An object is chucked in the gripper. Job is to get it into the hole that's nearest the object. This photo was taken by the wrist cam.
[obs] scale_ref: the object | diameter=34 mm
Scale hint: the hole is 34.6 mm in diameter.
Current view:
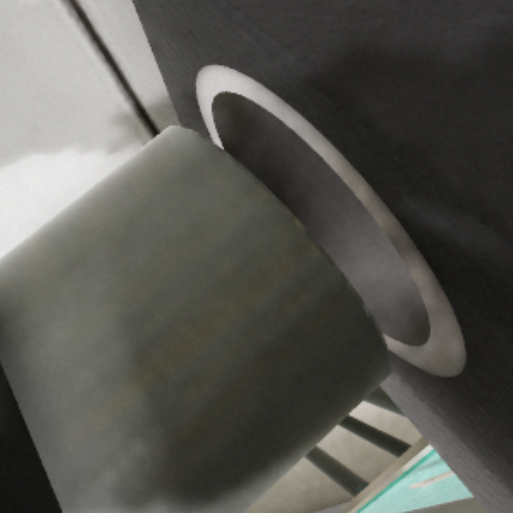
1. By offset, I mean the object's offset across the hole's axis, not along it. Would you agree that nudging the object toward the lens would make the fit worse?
Yes

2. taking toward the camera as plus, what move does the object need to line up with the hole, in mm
-2 mm

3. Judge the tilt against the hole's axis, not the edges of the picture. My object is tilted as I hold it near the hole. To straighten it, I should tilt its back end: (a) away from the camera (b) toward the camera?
a

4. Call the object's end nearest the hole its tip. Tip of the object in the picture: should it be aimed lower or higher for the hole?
lower

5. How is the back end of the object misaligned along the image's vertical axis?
Tilted down
